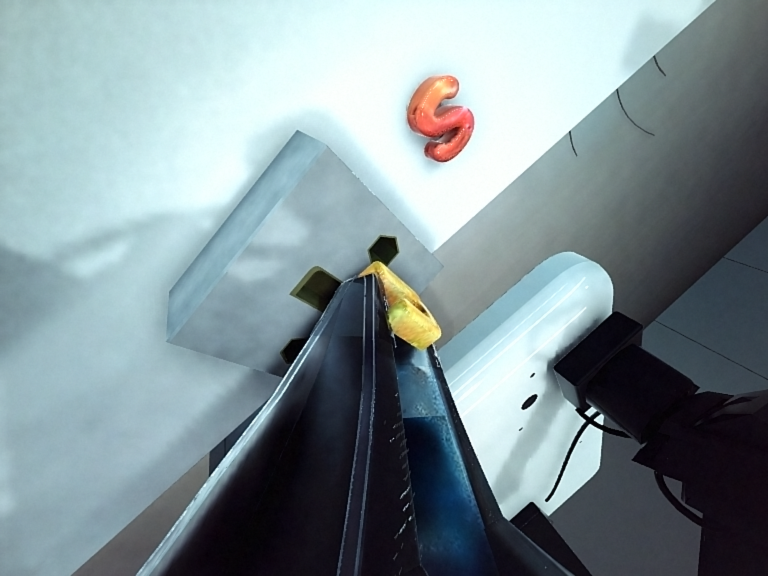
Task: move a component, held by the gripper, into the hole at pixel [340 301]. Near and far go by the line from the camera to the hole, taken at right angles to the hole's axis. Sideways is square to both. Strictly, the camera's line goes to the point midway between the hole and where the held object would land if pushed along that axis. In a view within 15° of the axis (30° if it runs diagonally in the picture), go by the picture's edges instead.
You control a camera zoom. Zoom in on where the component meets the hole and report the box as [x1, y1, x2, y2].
[220, 160, 440, 380]
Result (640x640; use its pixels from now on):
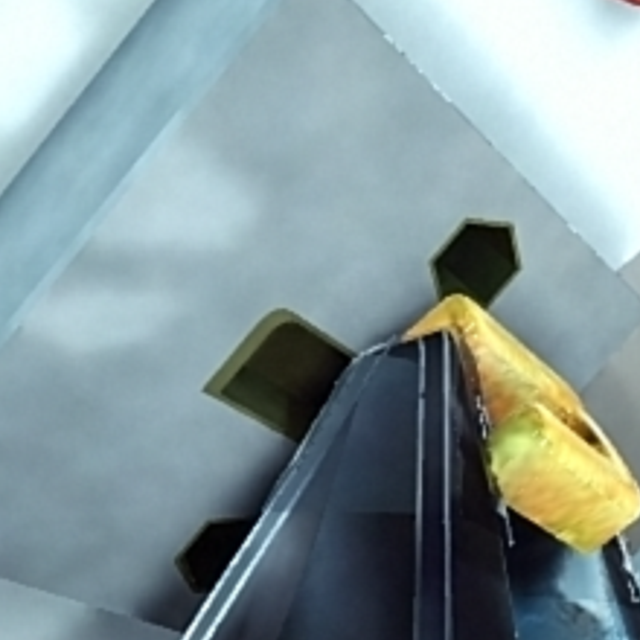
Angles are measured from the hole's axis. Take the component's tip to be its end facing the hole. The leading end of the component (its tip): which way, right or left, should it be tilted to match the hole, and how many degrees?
Left, 7.3°
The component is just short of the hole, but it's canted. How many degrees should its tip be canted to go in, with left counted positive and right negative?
+7.3°
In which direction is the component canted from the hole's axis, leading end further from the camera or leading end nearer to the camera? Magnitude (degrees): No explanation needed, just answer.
Nearer, 6.9 degrees
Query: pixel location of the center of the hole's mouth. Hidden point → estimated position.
(349, 413)
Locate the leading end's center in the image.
(488, 357)
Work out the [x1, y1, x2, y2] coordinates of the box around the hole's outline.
[217, 314, 460, 493]
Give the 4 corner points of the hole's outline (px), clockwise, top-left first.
(285, 314), (460, 428), (402, 493), (217, 394)
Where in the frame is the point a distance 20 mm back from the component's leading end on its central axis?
(585, 502)
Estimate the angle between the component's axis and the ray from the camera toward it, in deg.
49.2 degrees
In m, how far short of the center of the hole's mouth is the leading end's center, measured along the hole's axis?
0.0067 m
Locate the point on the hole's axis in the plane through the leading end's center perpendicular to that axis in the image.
(373, 448)
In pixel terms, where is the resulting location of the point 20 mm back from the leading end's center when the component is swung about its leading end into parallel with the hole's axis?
(600, 471)
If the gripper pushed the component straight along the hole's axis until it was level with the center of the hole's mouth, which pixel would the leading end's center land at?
(459, 327)
